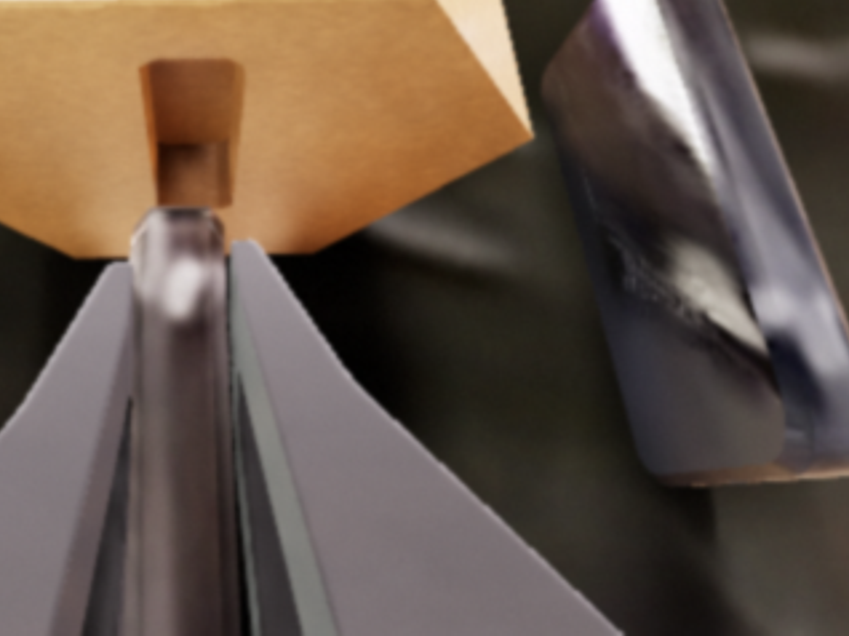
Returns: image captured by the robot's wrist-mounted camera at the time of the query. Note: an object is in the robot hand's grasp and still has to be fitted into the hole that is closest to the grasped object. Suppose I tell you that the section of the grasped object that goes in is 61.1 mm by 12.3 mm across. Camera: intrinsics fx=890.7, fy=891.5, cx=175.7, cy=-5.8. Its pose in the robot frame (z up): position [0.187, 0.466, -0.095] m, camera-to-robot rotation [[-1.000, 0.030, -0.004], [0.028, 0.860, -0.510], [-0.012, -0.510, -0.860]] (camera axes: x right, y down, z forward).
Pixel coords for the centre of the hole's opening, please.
(193, 148)

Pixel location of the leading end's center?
(181, 232)

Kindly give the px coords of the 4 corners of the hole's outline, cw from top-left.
(137, 59), (249, 57), (231, 209), (156, 210)

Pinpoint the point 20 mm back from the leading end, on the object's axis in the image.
(184, 376)

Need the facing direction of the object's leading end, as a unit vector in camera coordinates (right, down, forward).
[-0.02, -0.91, 0.41]

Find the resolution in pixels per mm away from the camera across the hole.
2.3

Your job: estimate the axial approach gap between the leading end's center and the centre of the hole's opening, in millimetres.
12.4

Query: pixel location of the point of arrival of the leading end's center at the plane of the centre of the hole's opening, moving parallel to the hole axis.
(180, 155)

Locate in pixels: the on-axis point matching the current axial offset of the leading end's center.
(196, 227)

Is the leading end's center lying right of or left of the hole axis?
left

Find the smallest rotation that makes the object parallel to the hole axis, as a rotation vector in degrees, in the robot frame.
[7, 0, 0]

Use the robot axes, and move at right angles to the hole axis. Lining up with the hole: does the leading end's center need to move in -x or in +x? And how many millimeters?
2.1 mm -x

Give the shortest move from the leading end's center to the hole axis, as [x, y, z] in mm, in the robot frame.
[-2.1, 0.0, 2.8]

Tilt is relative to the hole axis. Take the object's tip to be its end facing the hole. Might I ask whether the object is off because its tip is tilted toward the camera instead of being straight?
Yes

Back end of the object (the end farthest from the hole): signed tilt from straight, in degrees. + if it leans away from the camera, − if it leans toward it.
7°

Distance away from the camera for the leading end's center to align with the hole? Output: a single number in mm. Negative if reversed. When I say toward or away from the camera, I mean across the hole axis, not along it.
-2.8

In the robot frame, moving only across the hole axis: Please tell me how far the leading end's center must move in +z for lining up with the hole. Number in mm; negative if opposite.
+2.8
